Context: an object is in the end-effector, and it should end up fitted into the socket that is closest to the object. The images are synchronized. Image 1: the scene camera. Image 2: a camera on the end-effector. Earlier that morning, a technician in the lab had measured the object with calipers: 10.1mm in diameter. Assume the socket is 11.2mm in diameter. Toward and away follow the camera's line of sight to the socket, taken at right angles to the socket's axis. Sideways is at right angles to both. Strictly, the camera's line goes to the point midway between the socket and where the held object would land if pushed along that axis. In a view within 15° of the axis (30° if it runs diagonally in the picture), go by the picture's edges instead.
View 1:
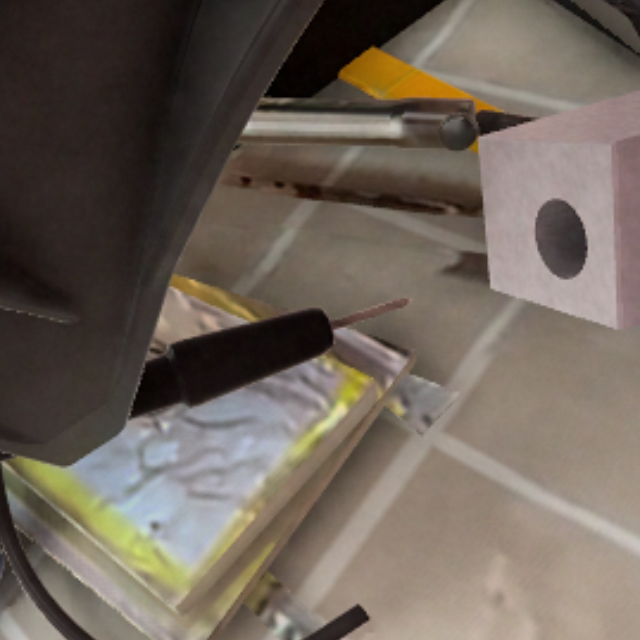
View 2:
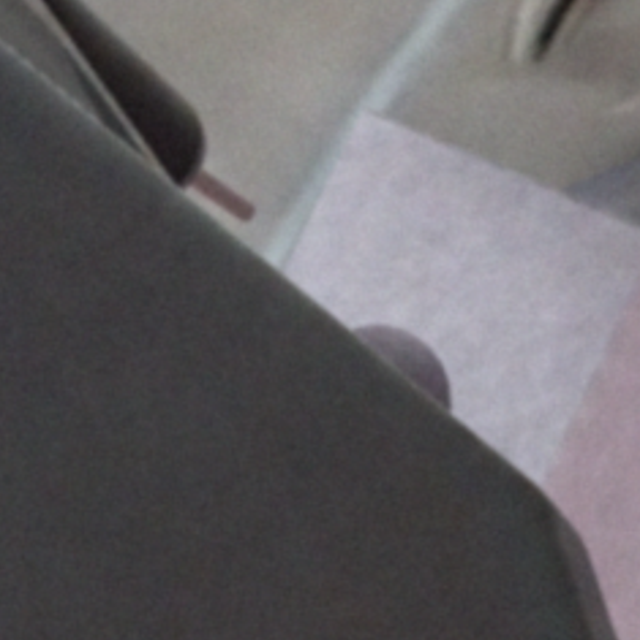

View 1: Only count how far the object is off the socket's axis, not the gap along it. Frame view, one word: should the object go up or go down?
up
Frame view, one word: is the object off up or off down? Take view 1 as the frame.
down
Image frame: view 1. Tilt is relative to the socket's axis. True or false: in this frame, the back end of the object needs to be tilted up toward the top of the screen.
True
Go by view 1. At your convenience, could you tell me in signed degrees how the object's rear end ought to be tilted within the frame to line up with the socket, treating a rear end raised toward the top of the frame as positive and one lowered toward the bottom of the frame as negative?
+2°
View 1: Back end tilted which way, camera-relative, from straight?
Away from the camera.
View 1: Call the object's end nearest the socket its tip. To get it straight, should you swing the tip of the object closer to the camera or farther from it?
farther
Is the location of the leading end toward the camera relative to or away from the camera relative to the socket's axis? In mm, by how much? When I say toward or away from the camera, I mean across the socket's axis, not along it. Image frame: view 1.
8.8 mm away
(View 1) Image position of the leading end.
[412, 299]
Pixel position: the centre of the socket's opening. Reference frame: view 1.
[560, 239]
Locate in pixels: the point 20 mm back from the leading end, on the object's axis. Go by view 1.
[282, 342]
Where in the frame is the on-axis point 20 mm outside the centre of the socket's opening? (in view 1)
[421, 279]
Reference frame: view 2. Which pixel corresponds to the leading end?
[255, 217]
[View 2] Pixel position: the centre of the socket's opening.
[373, 405]
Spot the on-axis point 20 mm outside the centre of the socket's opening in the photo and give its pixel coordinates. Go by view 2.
[252, 349]
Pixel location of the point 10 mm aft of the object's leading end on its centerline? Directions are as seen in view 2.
[184, 169]
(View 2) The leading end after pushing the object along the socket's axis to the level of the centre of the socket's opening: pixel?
[361, 277]
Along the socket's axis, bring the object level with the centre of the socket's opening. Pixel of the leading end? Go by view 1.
[528, 265]
